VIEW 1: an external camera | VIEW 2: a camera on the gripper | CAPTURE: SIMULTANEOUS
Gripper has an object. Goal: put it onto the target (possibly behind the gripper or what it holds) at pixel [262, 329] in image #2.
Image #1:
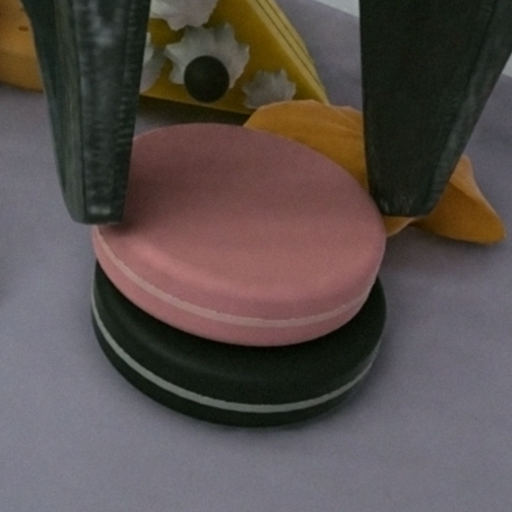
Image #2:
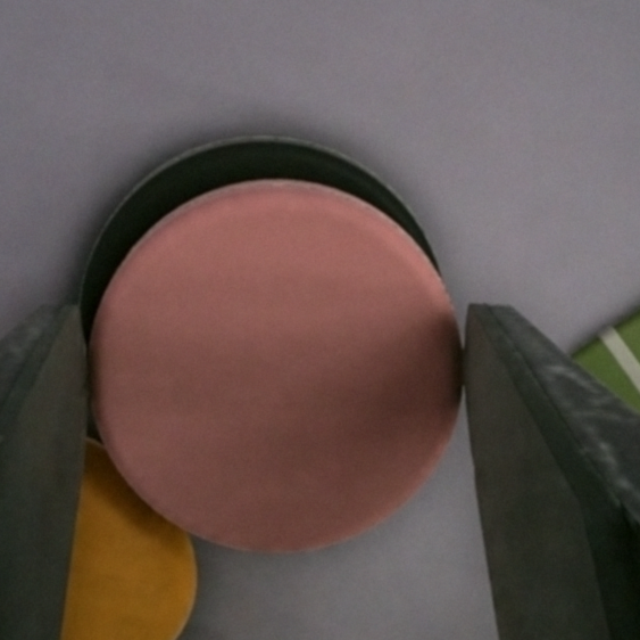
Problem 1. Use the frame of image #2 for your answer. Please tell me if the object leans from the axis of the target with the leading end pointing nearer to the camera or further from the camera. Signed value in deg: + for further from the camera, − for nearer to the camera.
0

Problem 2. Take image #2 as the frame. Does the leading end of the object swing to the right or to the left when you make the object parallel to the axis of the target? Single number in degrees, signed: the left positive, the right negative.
+1

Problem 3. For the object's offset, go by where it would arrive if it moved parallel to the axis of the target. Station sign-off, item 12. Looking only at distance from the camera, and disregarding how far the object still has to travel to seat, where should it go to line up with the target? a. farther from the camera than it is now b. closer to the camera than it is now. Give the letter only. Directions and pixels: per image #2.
b

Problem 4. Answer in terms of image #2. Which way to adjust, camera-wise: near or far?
Near.
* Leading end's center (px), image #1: x=234, y=252
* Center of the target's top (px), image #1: x=247, y=271
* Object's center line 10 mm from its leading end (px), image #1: x=247, y=201
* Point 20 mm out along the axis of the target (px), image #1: x=273, y=167
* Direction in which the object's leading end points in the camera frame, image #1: [-0.25, 0.76, 0.60]
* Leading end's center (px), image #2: x=277, y=353
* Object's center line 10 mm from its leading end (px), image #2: x=275, y=377
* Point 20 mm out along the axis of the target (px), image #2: x=261, y=375
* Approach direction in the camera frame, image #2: [-0.02, -0.18, 0.98]
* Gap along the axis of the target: 1.9 mm
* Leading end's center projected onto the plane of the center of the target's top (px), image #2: x=277, y=348
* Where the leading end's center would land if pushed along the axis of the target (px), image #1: x=232, y=262
